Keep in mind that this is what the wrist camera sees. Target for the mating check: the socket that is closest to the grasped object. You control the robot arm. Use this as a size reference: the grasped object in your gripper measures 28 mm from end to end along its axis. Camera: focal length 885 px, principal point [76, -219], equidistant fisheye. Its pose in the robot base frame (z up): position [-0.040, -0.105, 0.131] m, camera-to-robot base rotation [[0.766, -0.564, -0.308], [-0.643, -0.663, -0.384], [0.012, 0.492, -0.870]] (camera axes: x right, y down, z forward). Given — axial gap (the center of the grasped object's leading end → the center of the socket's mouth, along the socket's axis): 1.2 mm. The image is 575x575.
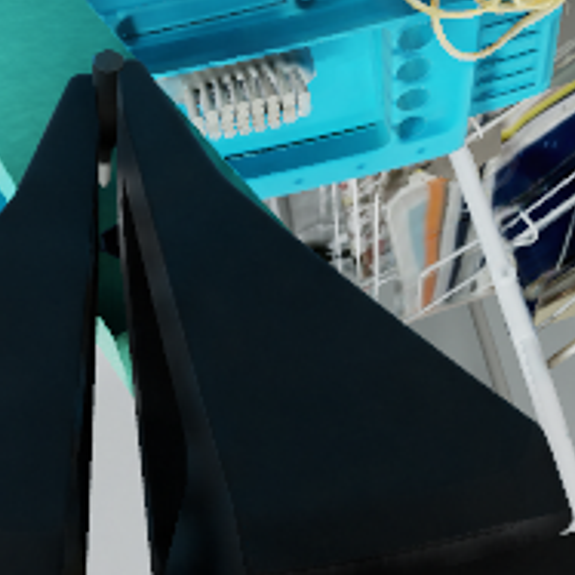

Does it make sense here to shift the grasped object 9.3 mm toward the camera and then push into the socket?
Not yet. Swing the grasped object's tail end 9 degrees left and 2 degrees away from the camera, pivoting on its leading end. Then make that move, and push it straight in.
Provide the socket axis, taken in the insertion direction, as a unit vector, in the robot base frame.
[-0.50, -0.86, 0.00]
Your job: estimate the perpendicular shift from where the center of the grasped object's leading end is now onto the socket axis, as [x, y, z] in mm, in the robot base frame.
[1.2, -0.7, 9.2]
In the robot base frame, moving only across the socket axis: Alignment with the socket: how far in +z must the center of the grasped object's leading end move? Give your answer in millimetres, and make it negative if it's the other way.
9.2
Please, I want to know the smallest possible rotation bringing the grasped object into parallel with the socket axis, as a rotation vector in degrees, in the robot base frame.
[-1, 0, 10]
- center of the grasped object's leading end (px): [104, 184]
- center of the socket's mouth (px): [118, 240]
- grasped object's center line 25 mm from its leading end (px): [107, 73]
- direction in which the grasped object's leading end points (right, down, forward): [0.00, 0.86, 0.50]
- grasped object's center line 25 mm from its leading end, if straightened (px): [73, 73]
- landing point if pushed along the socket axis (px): [105, 188]
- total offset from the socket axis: 9.3 mm
